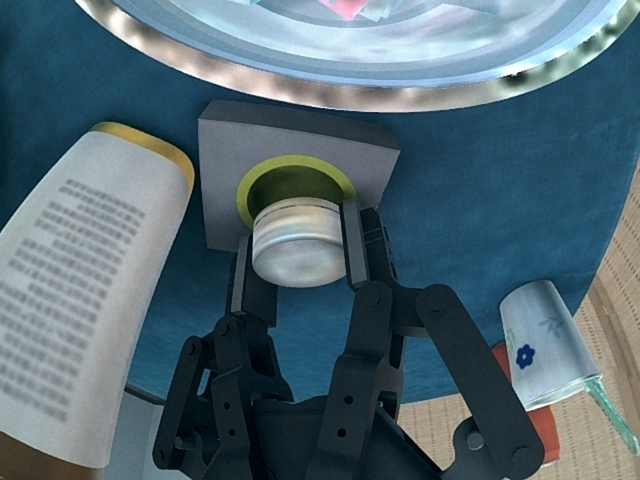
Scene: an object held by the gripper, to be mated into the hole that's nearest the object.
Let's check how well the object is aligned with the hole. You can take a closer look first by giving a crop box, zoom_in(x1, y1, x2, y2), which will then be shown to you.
zoom_in(210, 90, 420, 300)
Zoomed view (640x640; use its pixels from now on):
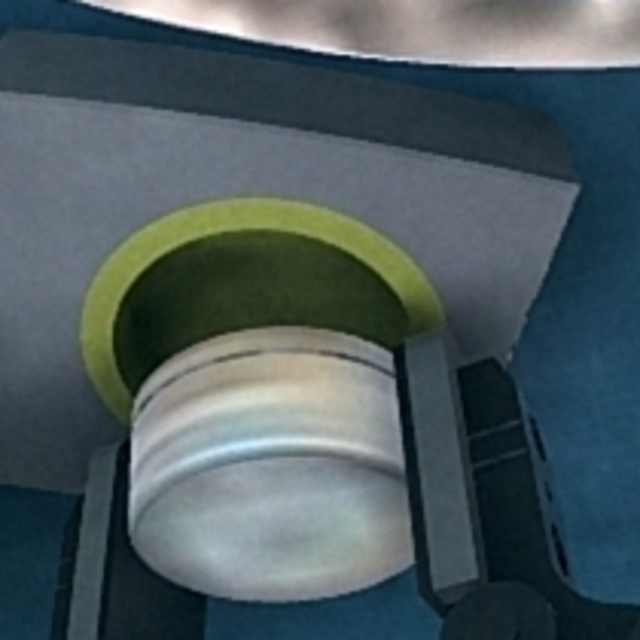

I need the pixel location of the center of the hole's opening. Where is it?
[263, 356]

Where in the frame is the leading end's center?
[280, 421]

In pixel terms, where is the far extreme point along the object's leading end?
[270, 495]

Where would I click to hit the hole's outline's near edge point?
[273, 229]

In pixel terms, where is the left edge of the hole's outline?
[112, 344]

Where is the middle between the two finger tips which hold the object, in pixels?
[290, 455]

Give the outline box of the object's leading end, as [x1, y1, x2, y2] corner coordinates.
[133, 326, 426, 495]

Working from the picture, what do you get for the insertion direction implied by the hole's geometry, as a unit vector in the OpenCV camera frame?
[0.01, -0.73, 0.68]

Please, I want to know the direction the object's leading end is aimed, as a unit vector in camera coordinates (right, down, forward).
[-0.07, -0.84, 0.53]

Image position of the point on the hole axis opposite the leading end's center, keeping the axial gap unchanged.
[260, 379]

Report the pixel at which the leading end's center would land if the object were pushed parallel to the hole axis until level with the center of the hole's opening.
[281, 398]

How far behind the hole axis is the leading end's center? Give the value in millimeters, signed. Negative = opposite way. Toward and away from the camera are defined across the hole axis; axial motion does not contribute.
+7.6

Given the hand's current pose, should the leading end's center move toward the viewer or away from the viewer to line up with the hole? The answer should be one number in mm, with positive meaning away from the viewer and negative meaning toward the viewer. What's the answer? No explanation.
-7.6

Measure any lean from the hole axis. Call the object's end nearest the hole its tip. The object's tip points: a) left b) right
a

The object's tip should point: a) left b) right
b

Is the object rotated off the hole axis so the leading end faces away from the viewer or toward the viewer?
Toward
